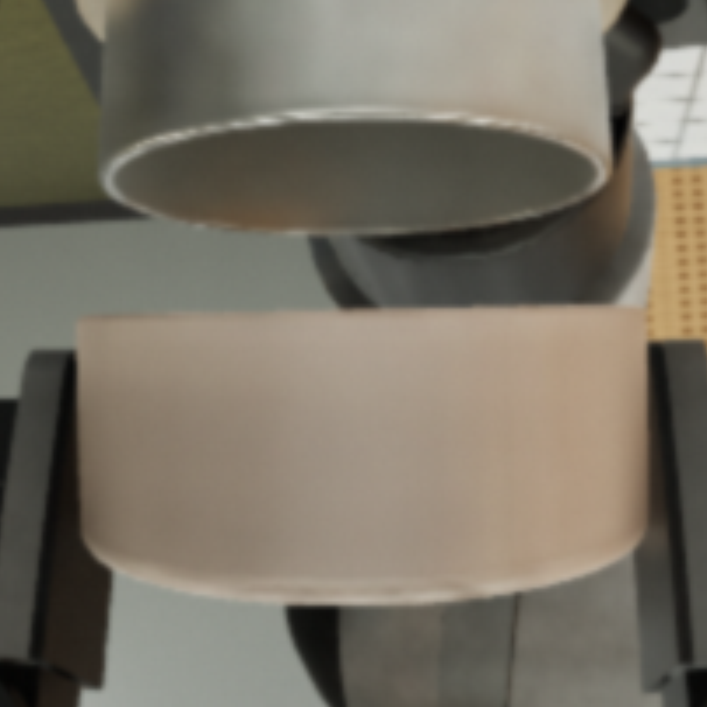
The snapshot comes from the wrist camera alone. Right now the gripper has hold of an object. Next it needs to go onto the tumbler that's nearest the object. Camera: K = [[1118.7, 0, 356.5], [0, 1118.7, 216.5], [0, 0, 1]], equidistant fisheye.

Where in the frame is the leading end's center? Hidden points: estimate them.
(360, 312)

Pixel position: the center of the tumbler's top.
(355, 190)

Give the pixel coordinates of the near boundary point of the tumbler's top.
(353, 114)

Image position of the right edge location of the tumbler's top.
(609, 186)

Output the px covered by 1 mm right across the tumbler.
9.1

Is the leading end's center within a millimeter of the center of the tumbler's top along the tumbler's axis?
No

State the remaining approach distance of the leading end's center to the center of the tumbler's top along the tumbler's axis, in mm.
12.9 mm

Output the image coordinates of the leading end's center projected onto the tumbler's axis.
(357, 306)

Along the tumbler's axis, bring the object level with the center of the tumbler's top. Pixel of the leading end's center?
(359, 201)

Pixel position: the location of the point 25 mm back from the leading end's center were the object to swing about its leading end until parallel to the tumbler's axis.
(364, 534)

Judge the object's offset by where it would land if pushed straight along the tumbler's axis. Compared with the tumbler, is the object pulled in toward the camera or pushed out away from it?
Pushed out

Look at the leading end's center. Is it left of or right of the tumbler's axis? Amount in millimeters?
Right, 0.4 mm

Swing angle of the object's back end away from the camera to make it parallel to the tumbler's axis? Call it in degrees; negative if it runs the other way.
-6
